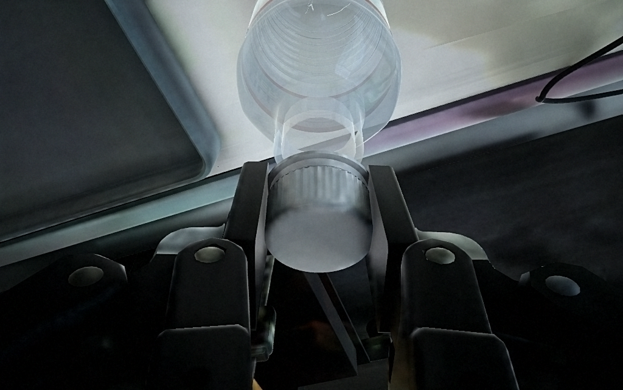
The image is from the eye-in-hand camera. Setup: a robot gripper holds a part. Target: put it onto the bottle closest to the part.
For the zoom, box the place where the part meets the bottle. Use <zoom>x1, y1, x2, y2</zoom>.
<zoom>170, 0, 430, 260</zoom>
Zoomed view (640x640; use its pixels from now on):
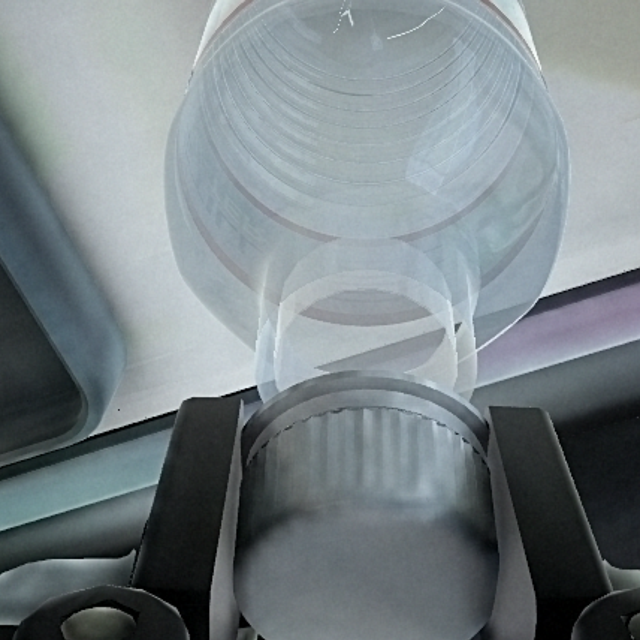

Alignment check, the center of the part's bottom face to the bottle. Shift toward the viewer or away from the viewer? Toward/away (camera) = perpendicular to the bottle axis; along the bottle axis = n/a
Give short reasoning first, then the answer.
Leading end at (366, 469), bottle at (365, 369)
Gap along the axis ≈ 25.9 mm
Pushed straight on, it lands at (367, 335)
Its miss has a component of 34.0 px toward the viewer
Scale that way ≈ 7.18 px/mm
Offset = 34.0 / 7.18 = 4.7 mm
Final answer: Away

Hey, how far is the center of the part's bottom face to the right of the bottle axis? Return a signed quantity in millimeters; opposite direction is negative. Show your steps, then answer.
Leading end at (366, 469), bottle at (365, 369)
Gap along the axis ≈ 25.9 mm
Pushed straight on, it lands at (367, 335)
Its miss has a component of 1.7 px to the right
Scale that way ≈ 8.41 px/mm
Offset = 1.7 / 8.41 = 0.2 mm
Final answer: 0.2

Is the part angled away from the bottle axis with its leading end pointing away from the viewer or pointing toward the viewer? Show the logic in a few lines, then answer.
Leading end at (366, 469)
10 mm back along its center line: (367, 542)
If it were straight, that would be at (366, 532)
The difference has a component of 10.7 px away from the viewer
At about 7.99 px/mm, that's 10.7 / 7.99 = 1.3 mm
Its rear end leans asin(1.3 / 10) = 7° that way, so its leading end points toward the viewer
Final answer: Toward

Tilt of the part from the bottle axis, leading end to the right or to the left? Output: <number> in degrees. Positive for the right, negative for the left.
-1

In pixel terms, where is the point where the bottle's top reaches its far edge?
(364, 445)

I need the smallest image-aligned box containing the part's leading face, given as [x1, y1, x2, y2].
[232, 366, 501, 557]

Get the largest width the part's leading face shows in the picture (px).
269

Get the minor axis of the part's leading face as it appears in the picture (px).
191

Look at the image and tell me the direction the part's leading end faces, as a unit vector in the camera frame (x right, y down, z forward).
[0.00, -0.71, 0.70]

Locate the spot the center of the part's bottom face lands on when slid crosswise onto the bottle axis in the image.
(364, 505)

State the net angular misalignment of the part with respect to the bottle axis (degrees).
8
